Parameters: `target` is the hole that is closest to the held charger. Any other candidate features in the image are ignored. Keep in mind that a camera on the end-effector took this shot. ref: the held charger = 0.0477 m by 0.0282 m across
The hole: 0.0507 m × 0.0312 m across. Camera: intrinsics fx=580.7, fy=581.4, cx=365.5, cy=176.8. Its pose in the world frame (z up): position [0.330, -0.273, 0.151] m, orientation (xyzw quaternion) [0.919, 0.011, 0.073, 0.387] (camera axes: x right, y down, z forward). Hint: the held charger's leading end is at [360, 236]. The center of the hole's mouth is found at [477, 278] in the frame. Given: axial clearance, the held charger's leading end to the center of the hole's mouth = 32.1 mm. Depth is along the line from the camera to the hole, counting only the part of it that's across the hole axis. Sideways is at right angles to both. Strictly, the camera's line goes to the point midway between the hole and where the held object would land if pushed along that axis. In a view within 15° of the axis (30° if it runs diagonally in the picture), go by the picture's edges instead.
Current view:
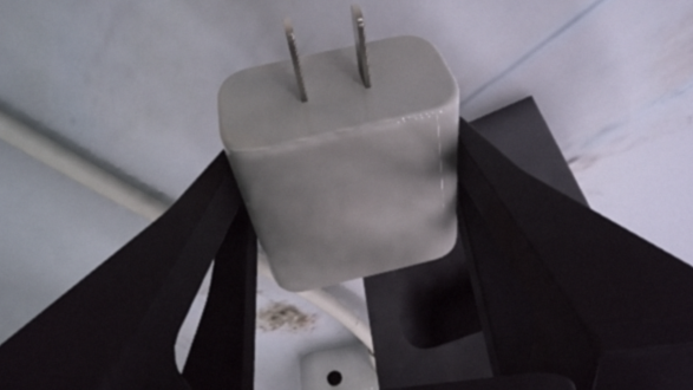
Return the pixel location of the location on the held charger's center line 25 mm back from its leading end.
[348, 169]
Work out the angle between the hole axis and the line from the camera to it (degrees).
32
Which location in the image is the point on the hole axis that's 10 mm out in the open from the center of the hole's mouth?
[467, 261]
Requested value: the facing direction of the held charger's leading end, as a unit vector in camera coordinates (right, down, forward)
[0.10, 0.70, 0.71]
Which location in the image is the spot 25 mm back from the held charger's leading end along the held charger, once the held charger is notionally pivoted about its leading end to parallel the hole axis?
[313, 180]
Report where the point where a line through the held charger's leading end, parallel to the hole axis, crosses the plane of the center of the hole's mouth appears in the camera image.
[406, 292]
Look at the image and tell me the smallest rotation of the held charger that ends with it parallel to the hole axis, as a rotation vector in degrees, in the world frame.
[1, 1, 20]
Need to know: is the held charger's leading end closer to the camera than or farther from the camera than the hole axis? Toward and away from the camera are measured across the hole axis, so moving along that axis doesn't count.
Farther
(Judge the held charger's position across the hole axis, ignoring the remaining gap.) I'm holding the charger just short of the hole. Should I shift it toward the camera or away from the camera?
I should shift it toward the camera.
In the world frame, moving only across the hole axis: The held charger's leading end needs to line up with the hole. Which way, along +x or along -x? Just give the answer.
+x
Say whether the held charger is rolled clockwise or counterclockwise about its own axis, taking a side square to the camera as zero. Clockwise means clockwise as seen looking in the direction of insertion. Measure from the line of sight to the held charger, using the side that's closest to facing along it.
Counterclockwise
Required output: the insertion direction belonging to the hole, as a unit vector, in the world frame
[0.50, -0.87, 0.00]
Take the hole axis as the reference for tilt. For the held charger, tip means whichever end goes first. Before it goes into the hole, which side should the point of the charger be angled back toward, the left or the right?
It should be angled back toward the right.
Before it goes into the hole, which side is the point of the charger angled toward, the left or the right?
It's angled toward the left.
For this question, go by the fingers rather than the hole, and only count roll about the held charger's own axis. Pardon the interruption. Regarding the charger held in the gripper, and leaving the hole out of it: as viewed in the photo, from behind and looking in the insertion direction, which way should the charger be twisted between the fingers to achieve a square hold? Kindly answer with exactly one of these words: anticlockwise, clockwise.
clockwise
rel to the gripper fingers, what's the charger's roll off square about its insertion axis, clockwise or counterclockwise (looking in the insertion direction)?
counterclockwise
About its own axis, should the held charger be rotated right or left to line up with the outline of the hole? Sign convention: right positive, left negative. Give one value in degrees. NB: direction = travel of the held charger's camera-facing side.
-6
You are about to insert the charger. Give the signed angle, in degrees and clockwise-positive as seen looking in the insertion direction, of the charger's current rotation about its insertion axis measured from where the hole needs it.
-6°
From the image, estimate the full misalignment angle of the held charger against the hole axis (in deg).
20
